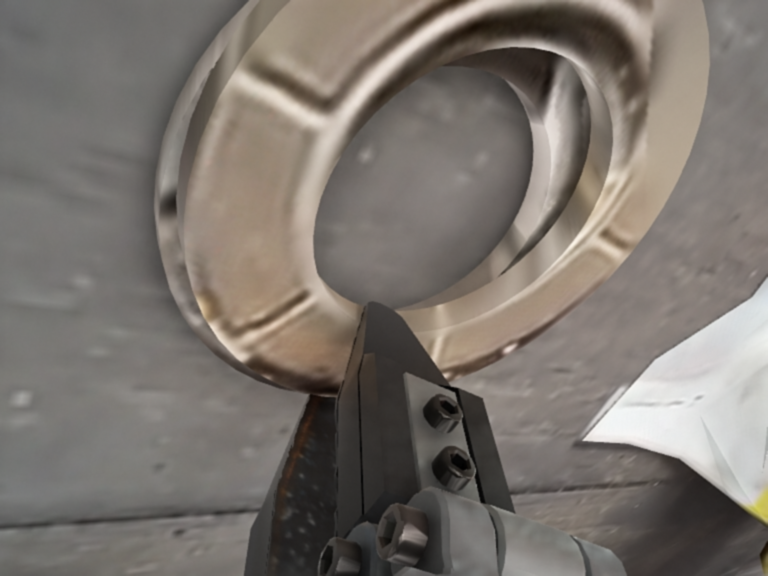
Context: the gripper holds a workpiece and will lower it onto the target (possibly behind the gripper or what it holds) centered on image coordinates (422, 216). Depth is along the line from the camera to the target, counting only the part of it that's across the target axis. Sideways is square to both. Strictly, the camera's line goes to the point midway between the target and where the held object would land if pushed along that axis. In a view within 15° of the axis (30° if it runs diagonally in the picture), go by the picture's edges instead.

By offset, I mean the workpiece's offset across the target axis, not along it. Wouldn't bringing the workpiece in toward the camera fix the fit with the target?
No
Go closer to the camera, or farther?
Farther.
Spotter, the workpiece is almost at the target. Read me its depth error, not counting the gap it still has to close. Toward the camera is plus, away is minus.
+4.0 mm
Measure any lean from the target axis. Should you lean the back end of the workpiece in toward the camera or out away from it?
toward
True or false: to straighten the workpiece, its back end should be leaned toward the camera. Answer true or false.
true
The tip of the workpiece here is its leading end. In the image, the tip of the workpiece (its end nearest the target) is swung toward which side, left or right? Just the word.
right
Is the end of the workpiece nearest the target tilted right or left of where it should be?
right
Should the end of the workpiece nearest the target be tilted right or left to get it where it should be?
left
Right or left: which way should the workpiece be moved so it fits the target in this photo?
left
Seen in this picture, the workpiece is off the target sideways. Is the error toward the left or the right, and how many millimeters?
Toward the right, 7.7 mm
